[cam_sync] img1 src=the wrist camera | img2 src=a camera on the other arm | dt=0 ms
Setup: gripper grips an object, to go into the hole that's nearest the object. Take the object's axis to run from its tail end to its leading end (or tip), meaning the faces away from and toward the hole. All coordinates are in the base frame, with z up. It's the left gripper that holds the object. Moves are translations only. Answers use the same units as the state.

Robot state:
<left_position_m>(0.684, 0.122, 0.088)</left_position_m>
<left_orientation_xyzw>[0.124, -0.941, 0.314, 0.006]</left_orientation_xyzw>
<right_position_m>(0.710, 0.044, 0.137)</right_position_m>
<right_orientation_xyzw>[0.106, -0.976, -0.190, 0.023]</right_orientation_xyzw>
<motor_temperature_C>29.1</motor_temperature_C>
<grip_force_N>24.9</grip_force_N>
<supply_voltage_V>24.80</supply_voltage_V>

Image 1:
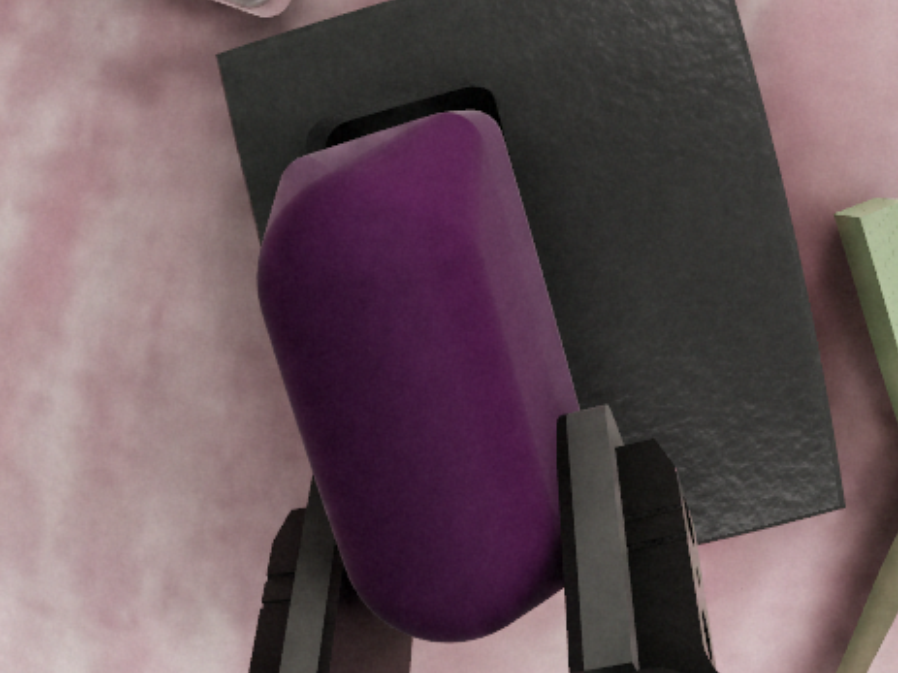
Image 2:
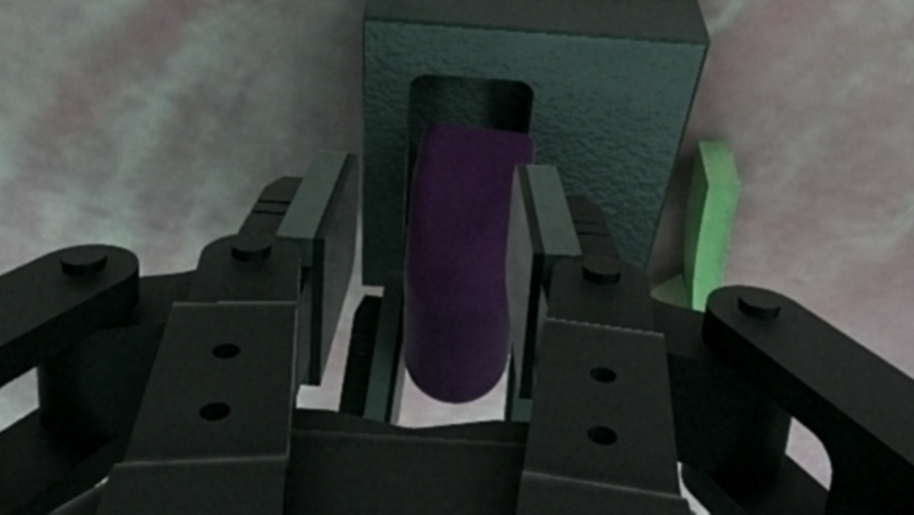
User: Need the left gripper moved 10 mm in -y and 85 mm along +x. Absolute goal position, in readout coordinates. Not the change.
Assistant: (0.769, 0.112, 0.088)
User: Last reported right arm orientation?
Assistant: [0.106, -0.976, -0.190, 0.023]
